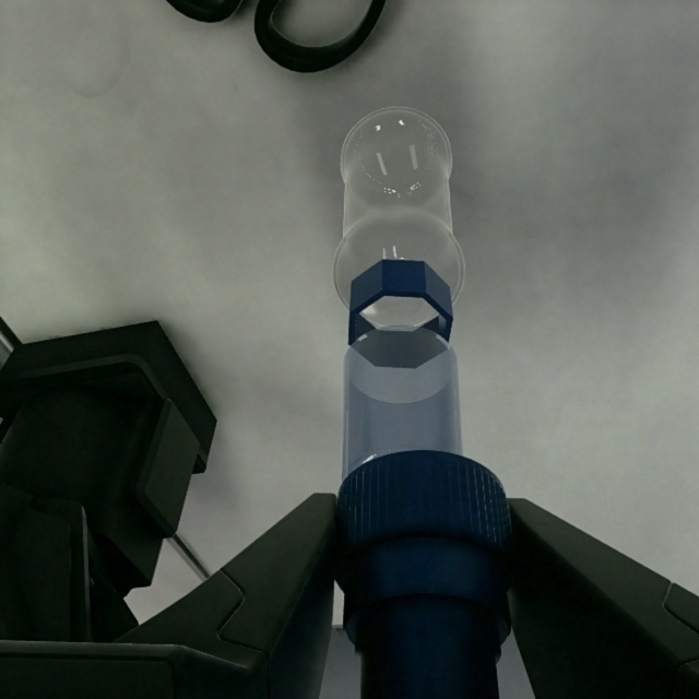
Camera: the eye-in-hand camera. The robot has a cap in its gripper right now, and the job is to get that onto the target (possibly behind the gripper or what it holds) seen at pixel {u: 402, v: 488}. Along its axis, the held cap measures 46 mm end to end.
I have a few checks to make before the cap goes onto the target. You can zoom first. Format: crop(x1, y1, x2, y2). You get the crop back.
crop(330, 349, 680, 699)
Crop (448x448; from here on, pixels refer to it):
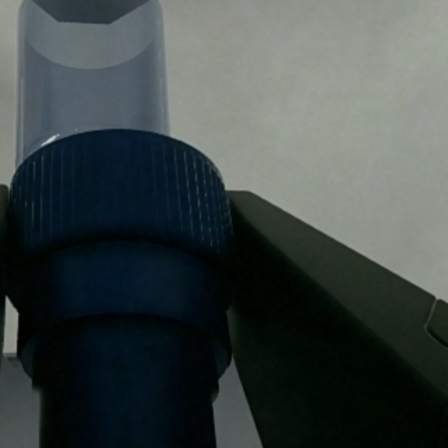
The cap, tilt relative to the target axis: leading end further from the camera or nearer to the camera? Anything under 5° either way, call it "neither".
neither
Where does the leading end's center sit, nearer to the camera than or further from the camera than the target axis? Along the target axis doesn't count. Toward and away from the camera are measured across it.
Further
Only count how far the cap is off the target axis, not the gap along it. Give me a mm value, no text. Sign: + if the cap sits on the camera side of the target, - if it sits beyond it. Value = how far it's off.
-2.6
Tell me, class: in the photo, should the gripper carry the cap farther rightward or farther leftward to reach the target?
It should carry it farther leftward.
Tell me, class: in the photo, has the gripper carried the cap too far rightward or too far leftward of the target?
It has carried it too far rightward.
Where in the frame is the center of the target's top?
(92, 178)
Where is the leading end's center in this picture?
(116, 195)
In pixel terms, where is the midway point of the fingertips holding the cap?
(95, 224)
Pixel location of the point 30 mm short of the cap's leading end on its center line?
(126, 440)
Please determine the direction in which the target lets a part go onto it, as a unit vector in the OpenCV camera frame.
[0.04, -0.69, 0.73]
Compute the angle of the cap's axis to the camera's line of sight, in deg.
55°
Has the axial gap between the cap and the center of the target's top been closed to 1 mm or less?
Yes
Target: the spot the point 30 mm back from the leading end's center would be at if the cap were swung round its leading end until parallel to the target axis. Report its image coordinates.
(126, 443)
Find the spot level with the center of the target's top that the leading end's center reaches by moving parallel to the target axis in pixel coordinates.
(115, 189)
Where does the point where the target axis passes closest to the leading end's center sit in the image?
(93, 184)
